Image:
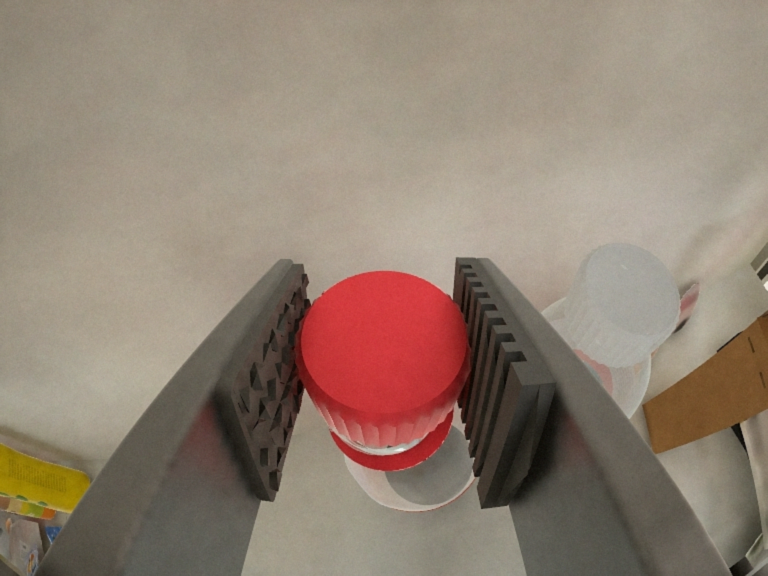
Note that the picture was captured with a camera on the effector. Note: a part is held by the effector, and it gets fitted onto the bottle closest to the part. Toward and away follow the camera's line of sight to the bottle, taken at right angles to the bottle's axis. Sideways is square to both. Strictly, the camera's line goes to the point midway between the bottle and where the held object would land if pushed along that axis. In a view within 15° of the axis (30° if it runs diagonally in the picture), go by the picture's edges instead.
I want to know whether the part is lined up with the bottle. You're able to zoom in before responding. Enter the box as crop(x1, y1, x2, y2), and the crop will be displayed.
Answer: crop(270, 280, 500, 510)
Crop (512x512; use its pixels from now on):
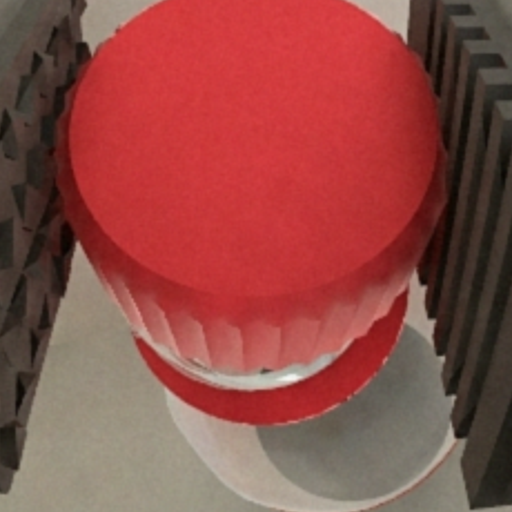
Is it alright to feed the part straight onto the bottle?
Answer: No. Tilt the part's back end 11 degrees to the left, pivoting on its bottom. Shift the part 3 mm to the left. Then slide it straight on.
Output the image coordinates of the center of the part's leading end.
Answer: (254,212)
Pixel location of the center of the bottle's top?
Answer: (237,245)
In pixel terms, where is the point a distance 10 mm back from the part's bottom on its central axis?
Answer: (253,160)
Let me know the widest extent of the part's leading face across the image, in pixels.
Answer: 333
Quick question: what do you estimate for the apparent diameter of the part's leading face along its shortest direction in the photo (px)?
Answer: 299
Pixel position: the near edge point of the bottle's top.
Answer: (307,356)
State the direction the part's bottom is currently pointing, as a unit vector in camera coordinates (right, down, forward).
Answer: [0.01, 0.63, 0.78]
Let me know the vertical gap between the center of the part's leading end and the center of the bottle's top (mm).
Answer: 4
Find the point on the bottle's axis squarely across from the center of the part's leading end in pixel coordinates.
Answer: (229,233)
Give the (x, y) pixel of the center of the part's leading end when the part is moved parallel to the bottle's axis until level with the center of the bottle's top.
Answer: (261,224)
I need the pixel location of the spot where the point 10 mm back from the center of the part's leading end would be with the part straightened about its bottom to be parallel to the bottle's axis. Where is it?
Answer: (231,170)
